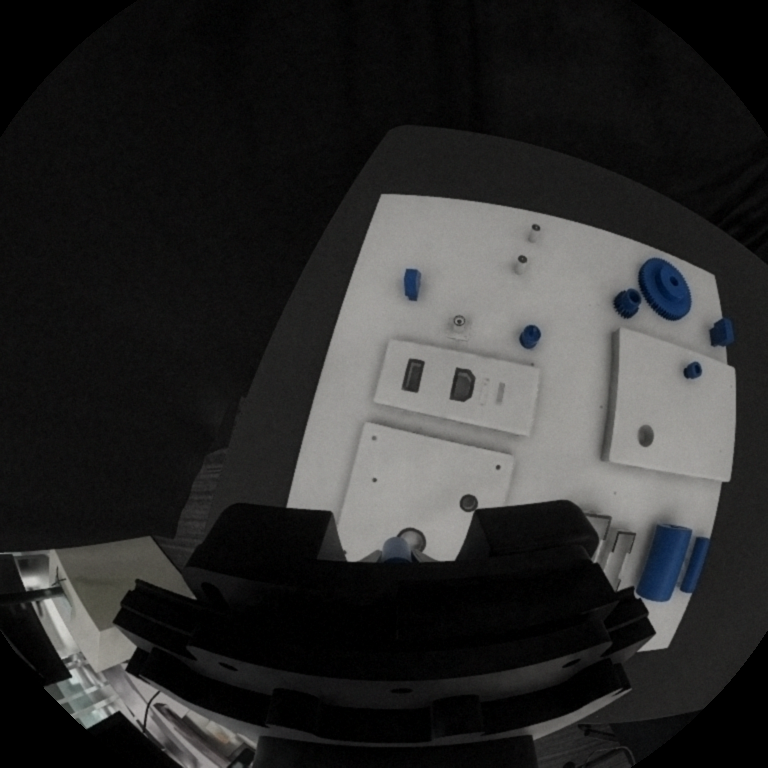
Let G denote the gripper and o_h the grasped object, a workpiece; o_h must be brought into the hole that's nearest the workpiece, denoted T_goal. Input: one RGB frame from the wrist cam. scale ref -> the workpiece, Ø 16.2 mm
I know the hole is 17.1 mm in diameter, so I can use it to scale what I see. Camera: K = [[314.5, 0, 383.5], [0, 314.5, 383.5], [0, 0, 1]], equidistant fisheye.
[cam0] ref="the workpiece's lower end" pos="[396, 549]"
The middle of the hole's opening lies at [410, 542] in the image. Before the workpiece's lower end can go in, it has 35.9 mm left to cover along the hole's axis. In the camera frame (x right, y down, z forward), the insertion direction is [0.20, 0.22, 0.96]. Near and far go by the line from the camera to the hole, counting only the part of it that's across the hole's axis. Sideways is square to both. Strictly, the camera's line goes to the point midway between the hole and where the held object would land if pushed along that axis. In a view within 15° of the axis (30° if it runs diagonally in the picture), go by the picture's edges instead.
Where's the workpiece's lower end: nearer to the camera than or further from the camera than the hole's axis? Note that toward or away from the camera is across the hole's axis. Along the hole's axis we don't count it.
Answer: nearer
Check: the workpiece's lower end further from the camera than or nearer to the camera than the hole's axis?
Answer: nearer
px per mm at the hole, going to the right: 1.4
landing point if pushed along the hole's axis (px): [404, 534]
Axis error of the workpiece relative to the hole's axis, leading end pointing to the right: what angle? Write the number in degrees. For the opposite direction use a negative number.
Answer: -7.3
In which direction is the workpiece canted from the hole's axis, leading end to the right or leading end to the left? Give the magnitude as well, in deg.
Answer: left, 7.3°
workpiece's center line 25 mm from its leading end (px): [396, 559]
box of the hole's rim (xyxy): [398, 531, 422, 553]
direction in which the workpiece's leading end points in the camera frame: [0.03, 0.29, 0.96]
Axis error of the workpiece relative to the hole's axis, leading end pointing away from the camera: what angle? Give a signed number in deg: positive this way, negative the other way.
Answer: +7.8
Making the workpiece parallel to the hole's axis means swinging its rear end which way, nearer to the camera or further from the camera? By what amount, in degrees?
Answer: further, 7.8°
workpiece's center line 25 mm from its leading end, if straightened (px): [388, 562]
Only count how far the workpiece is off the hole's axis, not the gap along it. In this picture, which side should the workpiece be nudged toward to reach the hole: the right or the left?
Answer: It should be nudged toward the right.
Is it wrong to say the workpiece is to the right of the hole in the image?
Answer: Yes
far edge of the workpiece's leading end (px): [390, 560]
